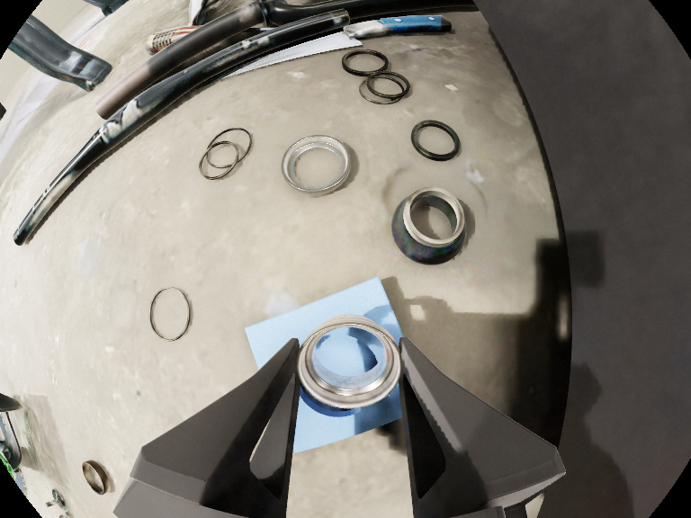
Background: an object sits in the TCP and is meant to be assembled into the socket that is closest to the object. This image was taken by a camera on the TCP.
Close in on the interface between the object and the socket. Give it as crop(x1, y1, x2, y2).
crop(210, 230, 480, 500)
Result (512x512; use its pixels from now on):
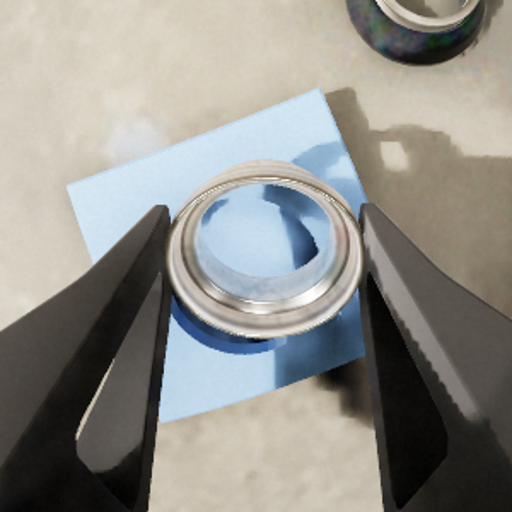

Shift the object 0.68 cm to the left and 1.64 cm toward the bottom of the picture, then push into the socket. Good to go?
No. Swing the object's rear end 26.2 deg toward the top of the picture, pivoting on its leading end. Then make that move, and guide it straight in.
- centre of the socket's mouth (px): (241, 278)
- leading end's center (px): (265, 223)
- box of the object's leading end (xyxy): [193, 158, 337, 281]
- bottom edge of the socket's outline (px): (241, 354)
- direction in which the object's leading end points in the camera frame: [0.02, -0.20, 0.98]

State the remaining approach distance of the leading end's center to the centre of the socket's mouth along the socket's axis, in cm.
Can't tell exactly from nearly end-on: about 0.70 to 2.20 cm. A side view would settle it.
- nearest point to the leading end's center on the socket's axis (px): (236, 291)
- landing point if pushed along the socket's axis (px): (266, 219)
